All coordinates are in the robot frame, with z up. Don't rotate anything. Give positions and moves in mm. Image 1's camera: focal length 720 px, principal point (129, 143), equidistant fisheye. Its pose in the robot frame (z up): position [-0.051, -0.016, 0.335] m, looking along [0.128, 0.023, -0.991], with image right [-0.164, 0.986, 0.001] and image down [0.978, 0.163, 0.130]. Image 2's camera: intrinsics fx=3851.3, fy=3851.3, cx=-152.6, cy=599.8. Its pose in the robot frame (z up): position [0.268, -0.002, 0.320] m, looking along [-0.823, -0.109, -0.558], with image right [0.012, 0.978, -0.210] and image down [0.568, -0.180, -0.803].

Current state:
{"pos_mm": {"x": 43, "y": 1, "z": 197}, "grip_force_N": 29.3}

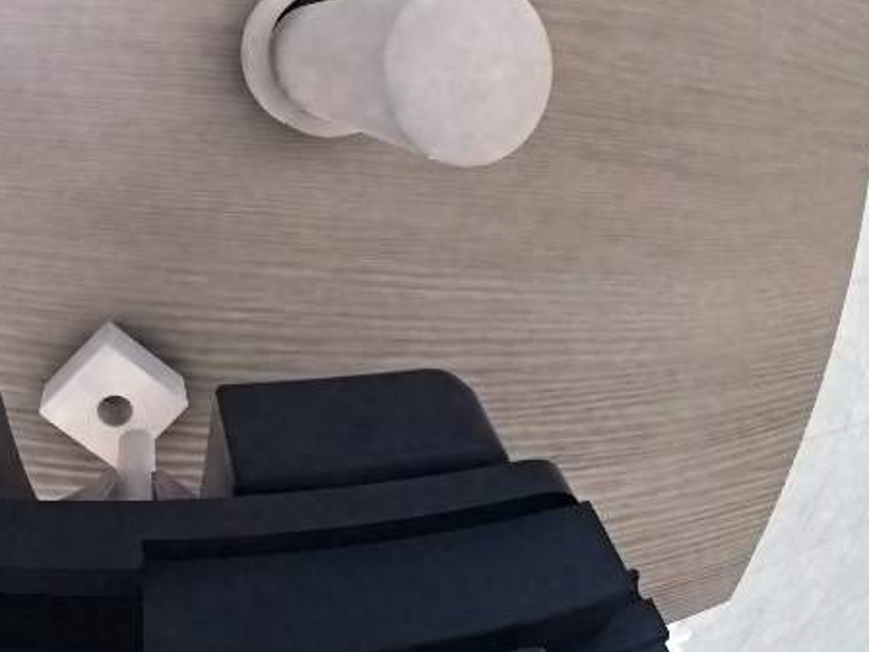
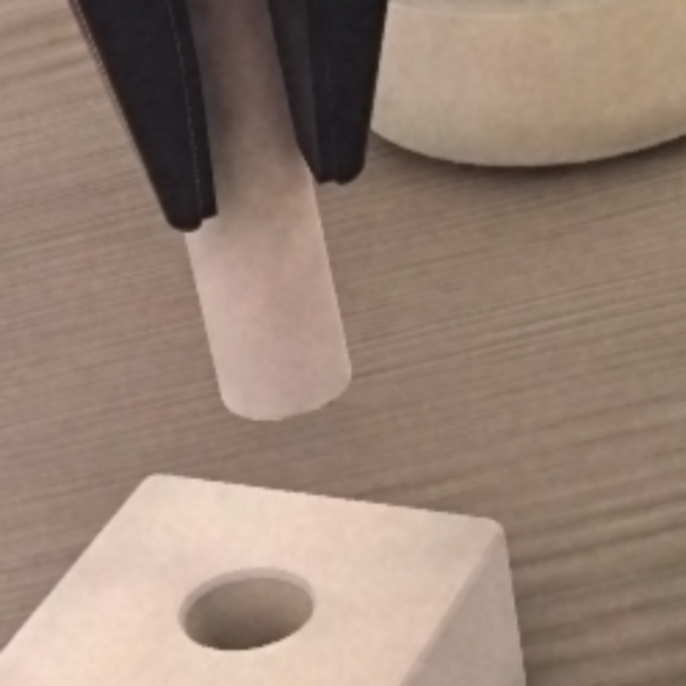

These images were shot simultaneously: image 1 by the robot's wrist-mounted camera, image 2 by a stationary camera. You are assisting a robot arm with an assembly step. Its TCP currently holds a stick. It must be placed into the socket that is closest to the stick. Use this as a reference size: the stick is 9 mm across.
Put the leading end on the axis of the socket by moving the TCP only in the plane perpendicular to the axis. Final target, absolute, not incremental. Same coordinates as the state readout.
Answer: {"x": 44, "y": -5, "z": 197}

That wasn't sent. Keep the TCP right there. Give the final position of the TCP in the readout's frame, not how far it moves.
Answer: {"x": 43, "y": 1, "z": 197}
